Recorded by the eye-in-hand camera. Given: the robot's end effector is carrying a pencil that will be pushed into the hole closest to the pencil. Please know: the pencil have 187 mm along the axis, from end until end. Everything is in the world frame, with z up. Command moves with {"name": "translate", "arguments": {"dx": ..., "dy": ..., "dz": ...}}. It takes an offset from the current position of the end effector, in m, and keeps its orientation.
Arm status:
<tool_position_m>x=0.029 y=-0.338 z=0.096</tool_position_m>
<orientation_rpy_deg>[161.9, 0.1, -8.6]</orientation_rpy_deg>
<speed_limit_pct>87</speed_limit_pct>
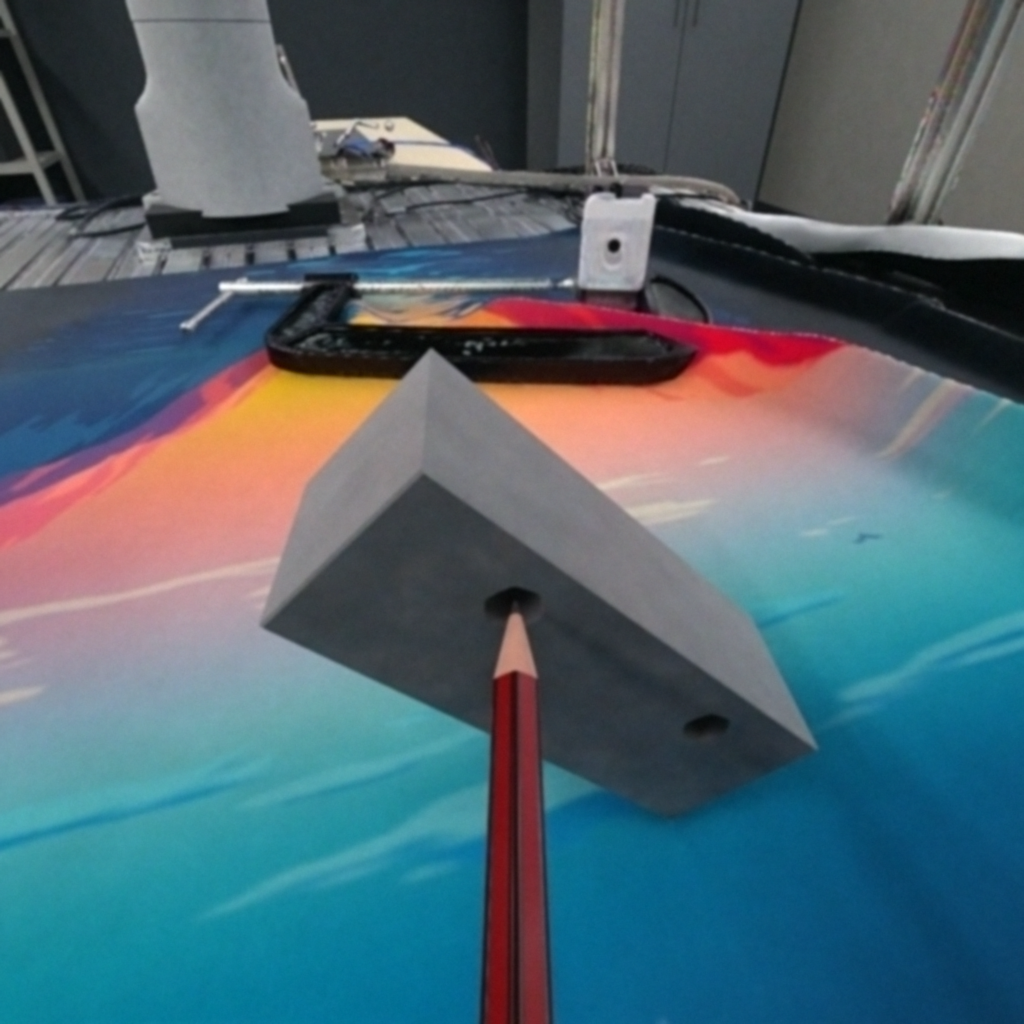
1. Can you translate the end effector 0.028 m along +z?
{"name": "translate", "arguments": {"dx": 0.000, "dy": 0.000, "dz": 0.028}}
